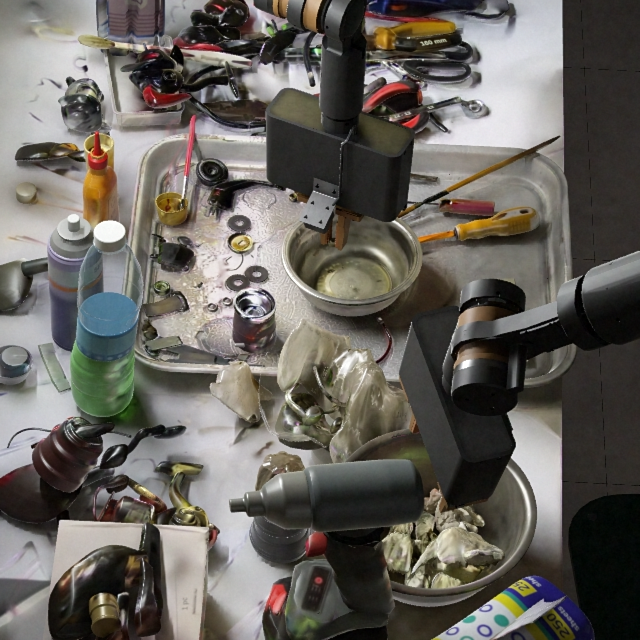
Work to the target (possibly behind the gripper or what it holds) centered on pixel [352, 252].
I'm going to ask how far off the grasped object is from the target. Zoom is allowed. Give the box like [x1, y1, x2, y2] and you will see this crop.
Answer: [190, 110, 450, 370]
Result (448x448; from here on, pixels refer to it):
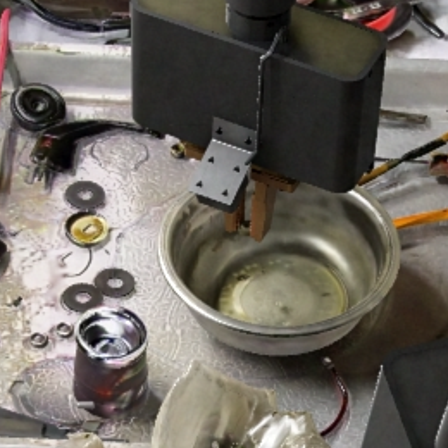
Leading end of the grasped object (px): (246,230)
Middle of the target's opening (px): (279,246)
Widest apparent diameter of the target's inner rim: 223 px
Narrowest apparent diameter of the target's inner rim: 157 px
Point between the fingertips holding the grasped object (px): (247,228)
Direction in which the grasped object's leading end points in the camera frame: [-0.04, 0.71, 0.70]
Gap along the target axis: 3 mm
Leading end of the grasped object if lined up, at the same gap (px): (279,242)
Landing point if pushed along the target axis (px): (246,234)
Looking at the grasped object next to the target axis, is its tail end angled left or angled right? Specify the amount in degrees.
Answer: Hard to tell from this view: somewhere between 28° left and 6° right. I'd look again from closer, or from another side.
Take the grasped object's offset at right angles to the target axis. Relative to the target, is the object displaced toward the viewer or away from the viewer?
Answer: Away from the viewer
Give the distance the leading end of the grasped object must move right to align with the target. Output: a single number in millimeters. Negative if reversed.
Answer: 20
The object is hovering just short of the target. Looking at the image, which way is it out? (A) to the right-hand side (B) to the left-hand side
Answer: B
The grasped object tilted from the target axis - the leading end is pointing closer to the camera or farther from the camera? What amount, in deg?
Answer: Can't tell exactly from this view: probably between 25° closer and 8° farther. I'd look again from closer, or from another side.
